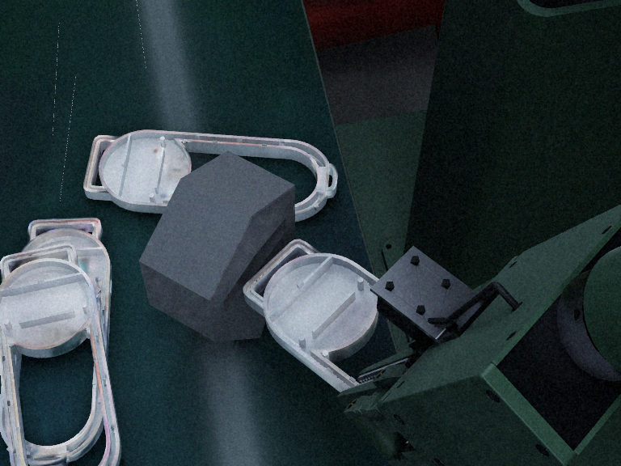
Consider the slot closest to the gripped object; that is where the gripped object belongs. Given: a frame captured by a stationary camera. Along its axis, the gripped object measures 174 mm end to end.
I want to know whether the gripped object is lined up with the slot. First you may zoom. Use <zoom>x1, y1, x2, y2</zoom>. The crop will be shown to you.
<zoom>150, 80, 470, 400</zoom>
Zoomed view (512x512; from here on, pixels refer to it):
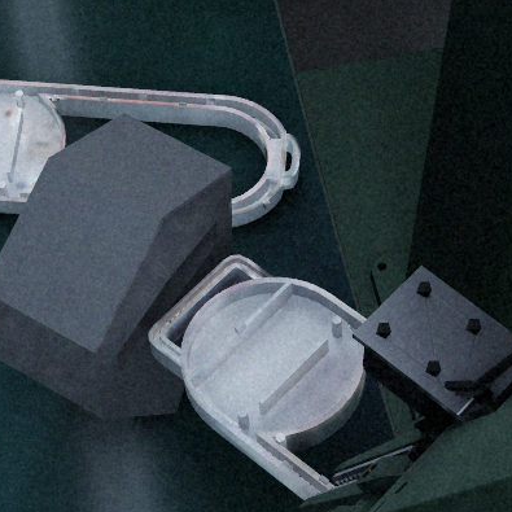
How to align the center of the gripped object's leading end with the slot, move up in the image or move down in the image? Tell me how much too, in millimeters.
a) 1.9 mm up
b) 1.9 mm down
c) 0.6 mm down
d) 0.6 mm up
b
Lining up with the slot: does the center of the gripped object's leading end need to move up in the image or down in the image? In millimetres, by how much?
Down, 1.9 mm
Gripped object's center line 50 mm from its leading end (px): (294, 377)
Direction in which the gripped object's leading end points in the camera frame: [-0.74, -0.52, 0.43]
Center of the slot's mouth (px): (168, 294)
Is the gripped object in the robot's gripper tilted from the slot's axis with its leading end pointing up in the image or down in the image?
Up
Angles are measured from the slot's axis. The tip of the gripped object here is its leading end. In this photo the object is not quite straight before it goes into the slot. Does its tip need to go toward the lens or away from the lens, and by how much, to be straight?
Toward the lens, 10°
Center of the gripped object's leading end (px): (190, 300)
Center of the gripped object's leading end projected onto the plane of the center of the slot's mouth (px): (175, 292)
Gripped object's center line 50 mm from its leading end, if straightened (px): (311, 365)
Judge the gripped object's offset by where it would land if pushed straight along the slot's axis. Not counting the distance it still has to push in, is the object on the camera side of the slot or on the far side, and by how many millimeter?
On the far side, 5.6 mm.
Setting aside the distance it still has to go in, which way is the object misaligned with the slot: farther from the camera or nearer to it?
Farther
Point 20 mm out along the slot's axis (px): (216, 320)
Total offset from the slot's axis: 5.9 mm
